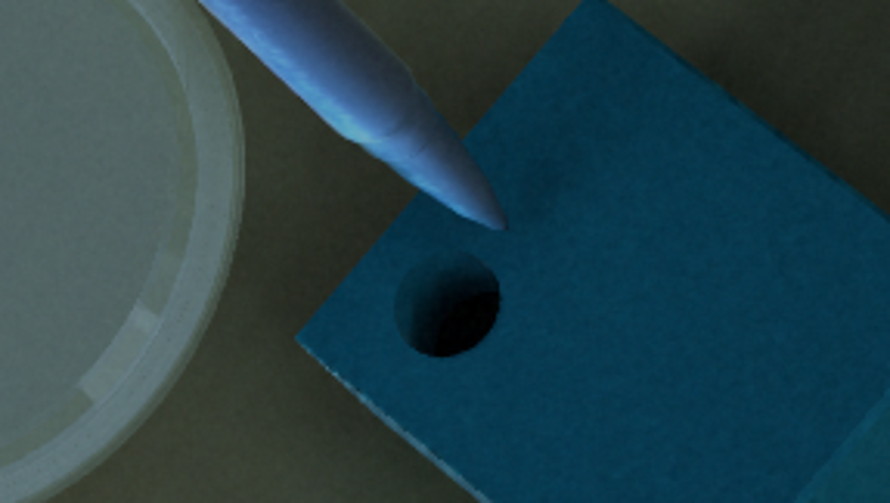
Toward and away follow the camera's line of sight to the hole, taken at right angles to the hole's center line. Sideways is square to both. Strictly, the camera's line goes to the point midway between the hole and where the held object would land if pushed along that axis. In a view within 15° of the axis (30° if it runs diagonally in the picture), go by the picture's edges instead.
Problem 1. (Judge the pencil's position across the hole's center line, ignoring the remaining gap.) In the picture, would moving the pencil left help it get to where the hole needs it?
Yes

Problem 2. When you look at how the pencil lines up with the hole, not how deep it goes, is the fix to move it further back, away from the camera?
No

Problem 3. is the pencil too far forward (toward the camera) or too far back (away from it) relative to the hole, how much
too far back, 0.7 mm

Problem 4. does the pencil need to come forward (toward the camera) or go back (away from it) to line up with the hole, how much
forward, 0.7 mm
